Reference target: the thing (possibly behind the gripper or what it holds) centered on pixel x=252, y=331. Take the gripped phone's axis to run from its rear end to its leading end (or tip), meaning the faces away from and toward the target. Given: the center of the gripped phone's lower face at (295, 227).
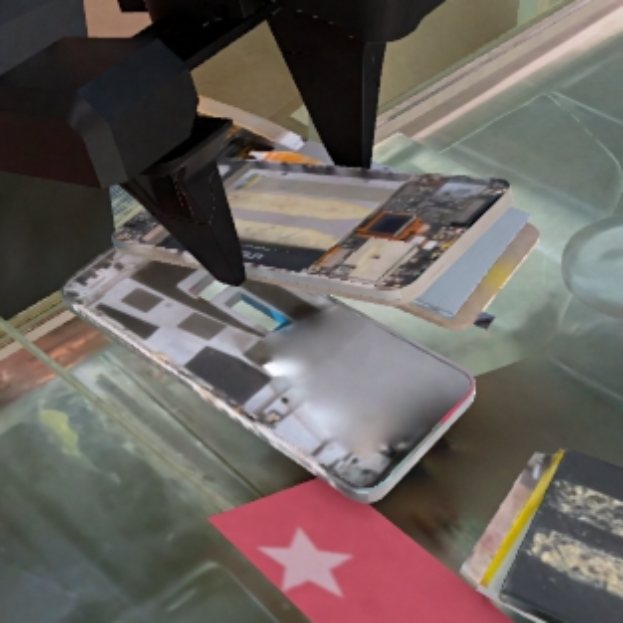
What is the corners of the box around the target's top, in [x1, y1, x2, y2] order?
[49, 206, 490, 502]

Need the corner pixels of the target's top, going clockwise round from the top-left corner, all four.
(49, 290), (166, 206), (490, 379), (370, 502)

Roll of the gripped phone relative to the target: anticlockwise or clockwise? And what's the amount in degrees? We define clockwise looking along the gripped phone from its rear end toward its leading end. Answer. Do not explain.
2° anticlockwise

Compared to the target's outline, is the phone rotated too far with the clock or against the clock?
against

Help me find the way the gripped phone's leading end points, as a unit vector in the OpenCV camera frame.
[0.35, 0.85, 0.39]

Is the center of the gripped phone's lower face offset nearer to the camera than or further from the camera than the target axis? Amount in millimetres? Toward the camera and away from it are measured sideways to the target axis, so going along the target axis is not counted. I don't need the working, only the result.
22.0 mm further

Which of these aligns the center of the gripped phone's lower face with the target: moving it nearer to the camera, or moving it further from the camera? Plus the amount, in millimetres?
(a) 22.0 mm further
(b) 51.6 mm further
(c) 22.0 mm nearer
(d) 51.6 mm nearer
c

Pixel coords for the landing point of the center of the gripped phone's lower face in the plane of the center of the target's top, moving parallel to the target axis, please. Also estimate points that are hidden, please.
(295, 289)

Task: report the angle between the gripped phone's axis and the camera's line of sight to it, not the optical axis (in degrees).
63

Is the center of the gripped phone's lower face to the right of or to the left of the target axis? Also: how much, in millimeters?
16.3 mm right

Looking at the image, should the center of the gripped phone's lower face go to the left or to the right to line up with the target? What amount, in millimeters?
16.3 mm left

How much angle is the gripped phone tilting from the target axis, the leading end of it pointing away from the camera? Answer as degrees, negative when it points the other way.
-12

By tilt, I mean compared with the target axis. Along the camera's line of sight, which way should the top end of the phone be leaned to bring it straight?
Toward the camera

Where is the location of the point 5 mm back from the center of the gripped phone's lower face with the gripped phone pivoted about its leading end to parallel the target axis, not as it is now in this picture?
(295, 216)
